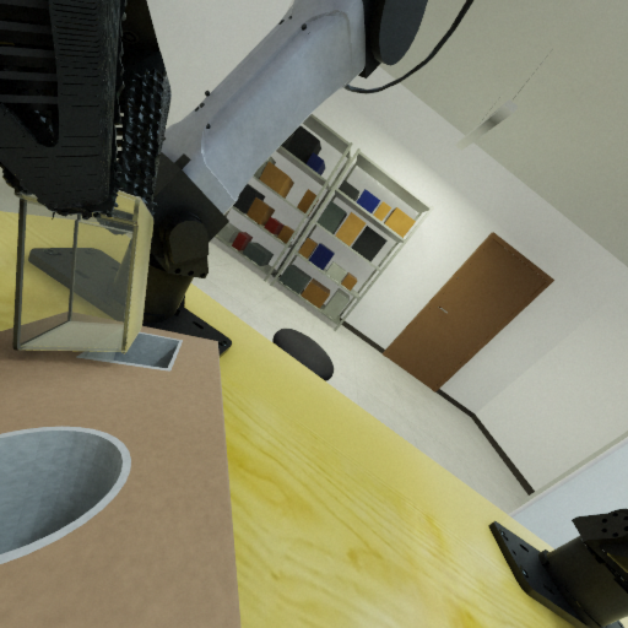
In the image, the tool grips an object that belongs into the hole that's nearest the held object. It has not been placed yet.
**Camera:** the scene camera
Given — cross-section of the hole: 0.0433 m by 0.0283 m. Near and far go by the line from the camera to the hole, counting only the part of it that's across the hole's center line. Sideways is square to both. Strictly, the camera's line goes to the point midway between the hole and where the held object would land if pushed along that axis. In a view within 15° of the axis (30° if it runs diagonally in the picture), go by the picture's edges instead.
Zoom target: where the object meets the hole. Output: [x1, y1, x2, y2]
[0, 160, 310, 470]
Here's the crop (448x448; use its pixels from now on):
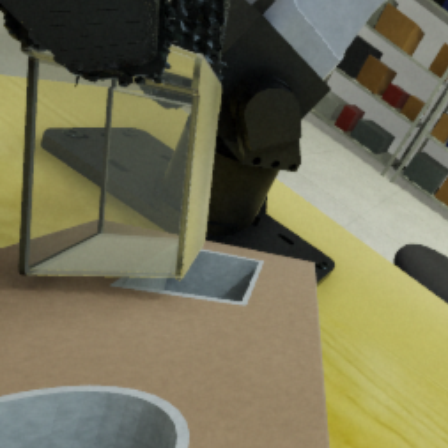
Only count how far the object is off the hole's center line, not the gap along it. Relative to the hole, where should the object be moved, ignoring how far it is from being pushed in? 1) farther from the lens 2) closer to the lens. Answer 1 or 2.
1
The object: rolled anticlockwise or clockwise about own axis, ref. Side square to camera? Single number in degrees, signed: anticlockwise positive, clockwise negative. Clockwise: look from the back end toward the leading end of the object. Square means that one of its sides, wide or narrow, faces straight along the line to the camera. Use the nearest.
-13
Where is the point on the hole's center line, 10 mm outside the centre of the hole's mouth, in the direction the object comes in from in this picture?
(213, 242)
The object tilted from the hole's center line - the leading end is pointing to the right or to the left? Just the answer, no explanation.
right
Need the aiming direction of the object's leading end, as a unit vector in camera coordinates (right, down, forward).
[-0.18, 0.98, 0.11]
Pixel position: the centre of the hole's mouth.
(205, 270)
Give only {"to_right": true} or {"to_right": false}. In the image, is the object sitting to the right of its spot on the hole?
{"to_right": false}
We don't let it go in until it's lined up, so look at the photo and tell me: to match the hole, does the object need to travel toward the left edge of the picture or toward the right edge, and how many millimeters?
Toward the right edge, 17.4 mm
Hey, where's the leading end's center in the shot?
(134, 258)
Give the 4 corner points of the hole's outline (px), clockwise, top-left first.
(119, 284), (176, 245), (259, 261), (241, 301)
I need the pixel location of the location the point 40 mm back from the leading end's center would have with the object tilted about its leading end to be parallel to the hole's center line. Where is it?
(172, 121)
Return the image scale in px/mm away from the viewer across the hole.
1.0
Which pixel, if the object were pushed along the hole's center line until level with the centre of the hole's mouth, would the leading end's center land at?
(130, 273)
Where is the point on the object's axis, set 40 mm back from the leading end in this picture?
(146, 114)
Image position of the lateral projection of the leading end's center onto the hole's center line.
(208, 257)
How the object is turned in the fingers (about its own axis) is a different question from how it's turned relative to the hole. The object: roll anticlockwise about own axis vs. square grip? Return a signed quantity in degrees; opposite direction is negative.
7
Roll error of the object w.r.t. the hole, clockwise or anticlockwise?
anticlockwise
